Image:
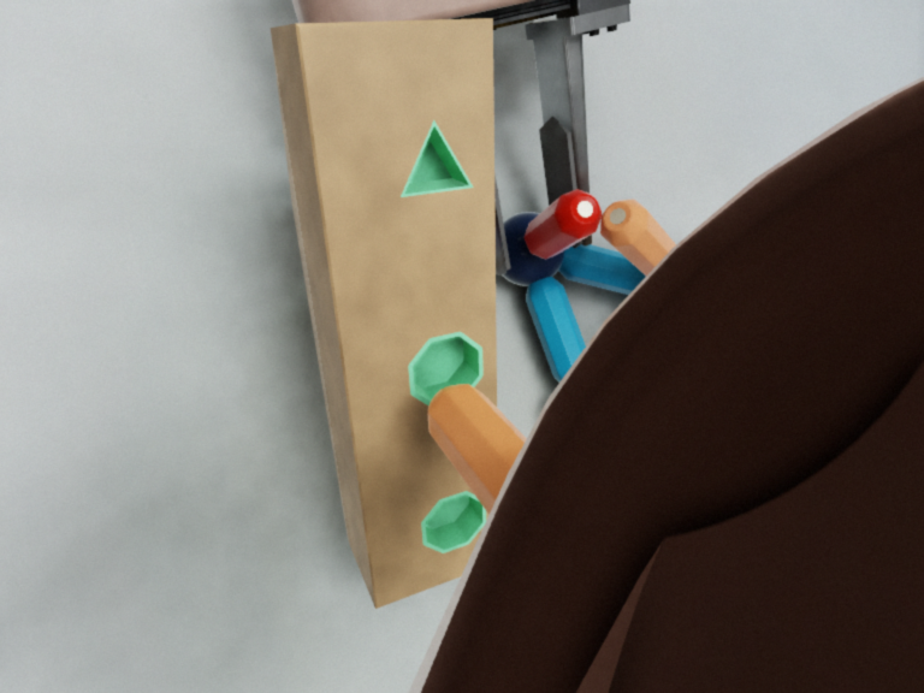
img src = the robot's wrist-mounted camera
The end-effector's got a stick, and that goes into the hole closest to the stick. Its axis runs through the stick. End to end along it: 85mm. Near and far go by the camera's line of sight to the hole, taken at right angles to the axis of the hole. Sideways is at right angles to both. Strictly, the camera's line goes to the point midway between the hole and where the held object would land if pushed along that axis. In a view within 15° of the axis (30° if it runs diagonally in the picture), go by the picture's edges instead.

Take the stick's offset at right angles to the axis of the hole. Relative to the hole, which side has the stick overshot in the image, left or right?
Left
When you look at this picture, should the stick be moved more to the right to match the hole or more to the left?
right
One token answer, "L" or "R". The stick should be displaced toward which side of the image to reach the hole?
R
